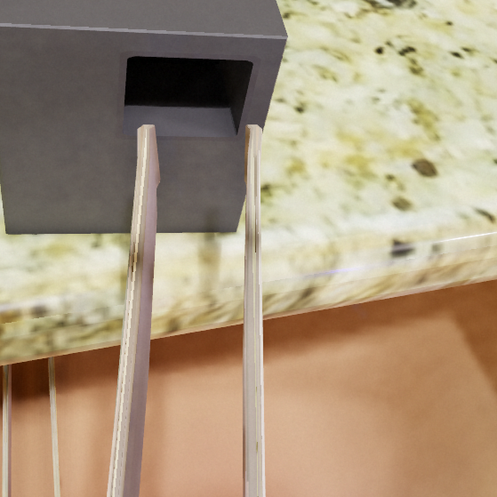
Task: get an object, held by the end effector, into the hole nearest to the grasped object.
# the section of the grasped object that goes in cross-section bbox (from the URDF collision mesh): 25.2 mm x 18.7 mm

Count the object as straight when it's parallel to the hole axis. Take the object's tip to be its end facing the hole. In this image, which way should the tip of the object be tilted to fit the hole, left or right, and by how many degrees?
Left, 10 degrees
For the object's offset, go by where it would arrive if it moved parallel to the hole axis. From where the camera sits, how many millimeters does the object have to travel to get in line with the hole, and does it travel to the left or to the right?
1.0 mm, to the left
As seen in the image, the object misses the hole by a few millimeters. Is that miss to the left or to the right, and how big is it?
To the right, 1.0 mm
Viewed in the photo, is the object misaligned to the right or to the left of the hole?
Right
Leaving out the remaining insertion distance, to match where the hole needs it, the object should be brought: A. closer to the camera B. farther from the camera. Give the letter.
B
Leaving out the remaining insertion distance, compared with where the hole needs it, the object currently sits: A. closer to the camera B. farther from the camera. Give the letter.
A
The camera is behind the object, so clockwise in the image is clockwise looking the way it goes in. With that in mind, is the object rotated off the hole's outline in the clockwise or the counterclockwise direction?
It's rotated off in the counterclockwise direction.
